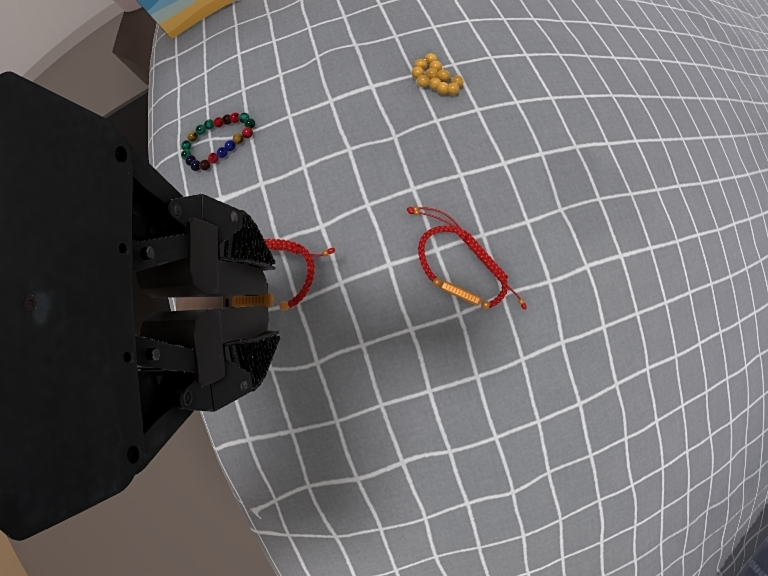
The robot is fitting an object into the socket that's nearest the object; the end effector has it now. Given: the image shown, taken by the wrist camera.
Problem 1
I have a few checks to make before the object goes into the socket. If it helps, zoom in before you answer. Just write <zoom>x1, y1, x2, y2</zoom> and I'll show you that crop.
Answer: <zoom>190, 240, 290, 340</zoom>
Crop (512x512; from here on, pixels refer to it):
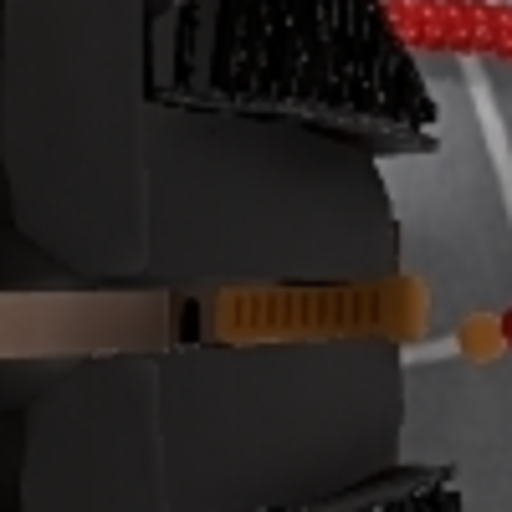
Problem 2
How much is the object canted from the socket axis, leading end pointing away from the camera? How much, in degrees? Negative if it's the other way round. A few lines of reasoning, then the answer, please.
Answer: If it were straight, the object would be seen about 64° from end-on
It's seen about 45° from end-on
Its tail end leans 64 - 45 = 19° closer to the camera, so its leading end points farther from the camera
So: 19
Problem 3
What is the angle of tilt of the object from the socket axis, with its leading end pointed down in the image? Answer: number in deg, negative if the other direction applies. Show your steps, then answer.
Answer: Leading end at [223, 313]
30 mm back along its center line: [418, 308]
If it were straight, that would be at [462, 309]
The difference has a component of 1.7 px up in the image
At about 9.15 px/mm, that's 1.7 / 9.15 = 0.2 mm
Its tail end leans asin(0.2 / 30) = 0° that way
So: 0
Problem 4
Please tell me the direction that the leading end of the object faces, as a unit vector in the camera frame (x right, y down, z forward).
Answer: [-0.93, 0.04, 0.36]
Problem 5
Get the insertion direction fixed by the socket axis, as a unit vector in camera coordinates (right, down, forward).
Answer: [-1.00, 0.02, 0.03]
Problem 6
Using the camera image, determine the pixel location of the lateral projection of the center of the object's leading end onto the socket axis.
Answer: [224, 333]
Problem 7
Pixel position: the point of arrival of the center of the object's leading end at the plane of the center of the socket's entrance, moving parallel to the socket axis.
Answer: [189, 313]
